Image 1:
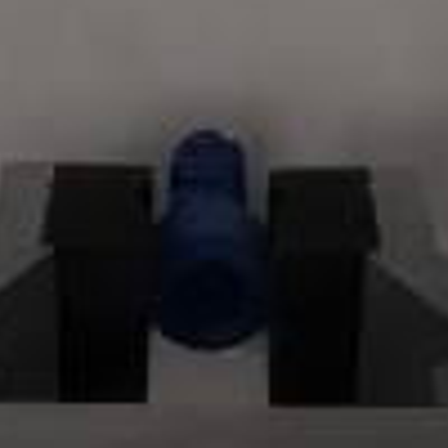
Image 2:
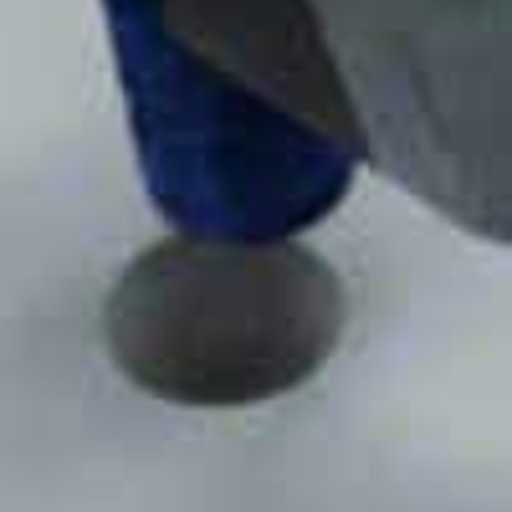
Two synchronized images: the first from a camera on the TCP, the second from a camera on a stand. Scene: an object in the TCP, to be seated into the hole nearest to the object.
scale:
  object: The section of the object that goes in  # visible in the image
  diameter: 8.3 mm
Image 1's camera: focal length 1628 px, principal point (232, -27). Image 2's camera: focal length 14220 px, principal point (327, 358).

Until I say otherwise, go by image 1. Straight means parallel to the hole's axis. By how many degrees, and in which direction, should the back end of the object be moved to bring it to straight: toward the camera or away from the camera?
7°, toward the camera

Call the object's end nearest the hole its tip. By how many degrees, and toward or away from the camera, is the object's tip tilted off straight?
7 degrees, toward the camera.

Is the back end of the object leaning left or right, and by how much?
Right, 4°

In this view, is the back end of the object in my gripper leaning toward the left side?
No

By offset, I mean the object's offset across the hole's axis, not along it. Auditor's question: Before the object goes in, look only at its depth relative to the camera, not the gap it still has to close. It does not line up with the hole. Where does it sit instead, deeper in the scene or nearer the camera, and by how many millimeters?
Nearer the camera, 2 mm

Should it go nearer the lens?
No

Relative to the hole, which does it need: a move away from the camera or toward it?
away
